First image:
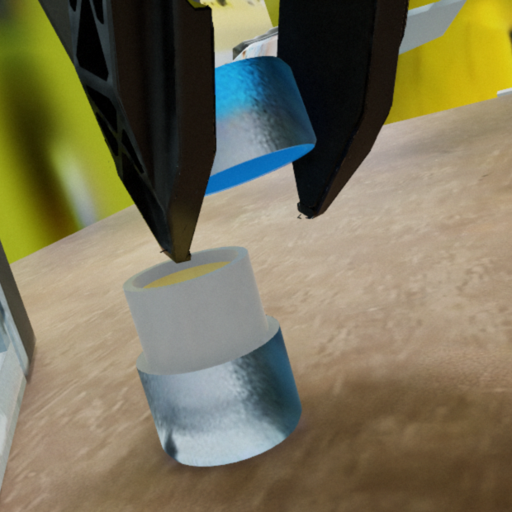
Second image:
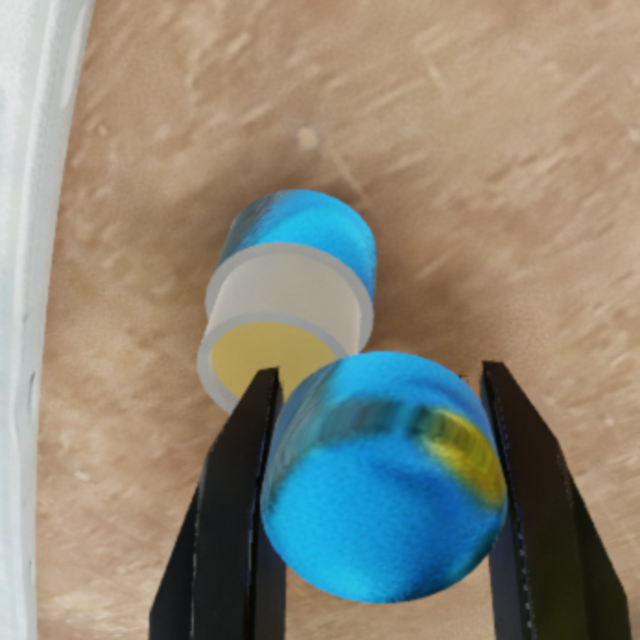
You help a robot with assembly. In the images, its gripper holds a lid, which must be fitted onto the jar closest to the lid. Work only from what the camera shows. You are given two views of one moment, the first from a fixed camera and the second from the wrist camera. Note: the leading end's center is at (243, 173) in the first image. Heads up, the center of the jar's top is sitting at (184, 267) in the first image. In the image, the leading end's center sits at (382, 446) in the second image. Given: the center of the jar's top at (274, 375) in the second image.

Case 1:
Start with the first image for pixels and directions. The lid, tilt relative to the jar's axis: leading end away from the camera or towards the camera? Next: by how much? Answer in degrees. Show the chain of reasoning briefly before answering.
If it were straight, the lid would be seen about 83° from end-on
It's seen about 98° from end-on
Its back end leans 98 - 83 = 15° away from the camera, so its leading end points towards the camera
Answer: Towards, 15°

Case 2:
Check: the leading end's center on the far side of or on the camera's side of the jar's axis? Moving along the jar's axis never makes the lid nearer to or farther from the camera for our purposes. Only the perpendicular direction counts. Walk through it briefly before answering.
The first image: leading end at (243, 173), jar at (184, 267)
The second image: leading end at (382, 446), jar at (274, 375)
Let g be the gap along the axis, d the offset away from the first image's camera, and s the offset to the right in the first image
s ≈ 17.0 mm
In the first image it looks 15.4 mm out along the axis: 0.98 g + 0.21 d - 0.01 s = 15.4
In the second image it looks 7.3 mm out along the axis: 0.69 g - 0.71 d + 0.16 s = 7.3
Solving: g = 14.3 mm, d = 7.4 mm
Answer: Far side

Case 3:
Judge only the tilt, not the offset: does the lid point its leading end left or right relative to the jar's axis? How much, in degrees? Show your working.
Leading end at (243, 173)
10 mm back along its center line: (226, 129)
If it were straight, that would be at (230, 126)
The difference has a component of 3.7 px left
At about 4.81 px/mm, that's 3.7 / 4.81 = 0.8 mm
Its back end leans asin(0.8 / 10) = 5° that way, so its leading end points right
Answer: Right, 5°
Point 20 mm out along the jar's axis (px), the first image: (157, 174)
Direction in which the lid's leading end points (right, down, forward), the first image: [0.34, 0.94, 0.02]
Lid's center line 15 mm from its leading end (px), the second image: (384, 505)
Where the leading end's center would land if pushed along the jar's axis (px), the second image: (385, 383)
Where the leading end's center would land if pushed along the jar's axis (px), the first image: (260, 238)
